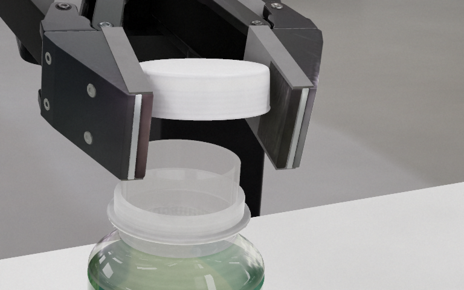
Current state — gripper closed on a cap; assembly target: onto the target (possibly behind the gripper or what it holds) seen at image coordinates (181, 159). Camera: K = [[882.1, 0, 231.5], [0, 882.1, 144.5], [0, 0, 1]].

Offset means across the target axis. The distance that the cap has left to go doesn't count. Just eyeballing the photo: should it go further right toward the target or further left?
It should go further left.
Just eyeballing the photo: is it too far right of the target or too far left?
It's too far right.
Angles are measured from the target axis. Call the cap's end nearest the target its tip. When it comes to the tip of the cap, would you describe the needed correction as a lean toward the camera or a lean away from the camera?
Away
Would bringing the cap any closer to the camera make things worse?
Yes
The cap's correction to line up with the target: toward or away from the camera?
Away
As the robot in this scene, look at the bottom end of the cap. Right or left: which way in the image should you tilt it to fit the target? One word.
left
